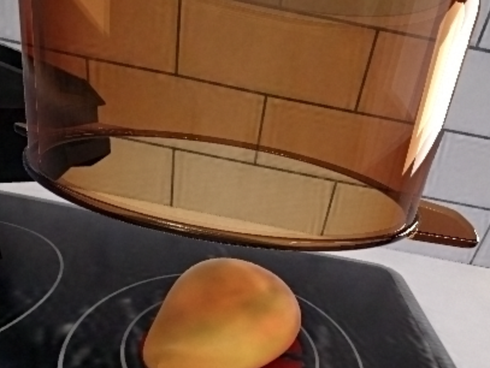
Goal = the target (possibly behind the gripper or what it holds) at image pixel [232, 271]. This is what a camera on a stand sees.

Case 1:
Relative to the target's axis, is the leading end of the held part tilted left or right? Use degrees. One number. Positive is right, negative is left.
0

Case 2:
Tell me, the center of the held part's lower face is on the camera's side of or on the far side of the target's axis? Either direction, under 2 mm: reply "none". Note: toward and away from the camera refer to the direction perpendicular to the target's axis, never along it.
none
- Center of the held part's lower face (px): [236, 174]
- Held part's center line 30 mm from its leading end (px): [256, 20]
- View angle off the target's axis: 62°
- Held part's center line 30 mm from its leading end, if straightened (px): [256, 20]
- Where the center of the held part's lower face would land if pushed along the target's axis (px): [224, 271]
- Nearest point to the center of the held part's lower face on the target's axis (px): [246, 175]
